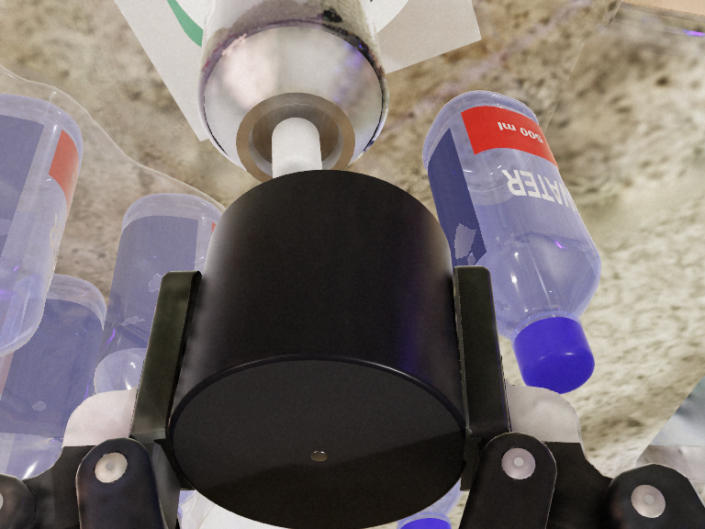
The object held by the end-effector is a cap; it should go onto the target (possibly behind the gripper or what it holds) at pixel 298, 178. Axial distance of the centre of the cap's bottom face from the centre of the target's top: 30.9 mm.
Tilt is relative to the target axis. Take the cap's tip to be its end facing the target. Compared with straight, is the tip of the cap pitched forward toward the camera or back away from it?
The tip is pitched back away from the camera.
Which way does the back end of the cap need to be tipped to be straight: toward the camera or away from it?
The back end needs to be tipped away from the camera.
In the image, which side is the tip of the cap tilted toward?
Right
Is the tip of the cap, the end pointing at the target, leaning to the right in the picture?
Yes
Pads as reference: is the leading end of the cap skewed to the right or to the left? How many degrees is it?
0°
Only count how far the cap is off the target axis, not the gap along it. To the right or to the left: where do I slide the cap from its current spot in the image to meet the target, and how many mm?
To the left, 6 mm
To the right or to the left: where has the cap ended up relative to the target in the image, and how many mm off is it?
To the right, 6 mm
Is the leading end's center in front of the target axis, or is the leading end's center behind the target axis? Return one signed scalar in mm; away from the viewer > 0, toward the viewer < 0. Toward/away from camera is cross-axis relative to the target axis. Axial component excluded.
0
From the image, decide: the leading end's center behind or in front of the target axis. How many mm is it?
0 mm
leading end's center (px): (329, 267)
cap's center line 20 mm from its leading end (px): (325, 337)
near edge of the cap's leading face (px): (324, 168)
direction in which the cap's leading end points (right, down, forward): [0.02, -0.67, 0.74]
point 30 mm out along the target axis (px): (303, 265)
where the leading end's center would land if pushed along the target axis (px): (321, 178)
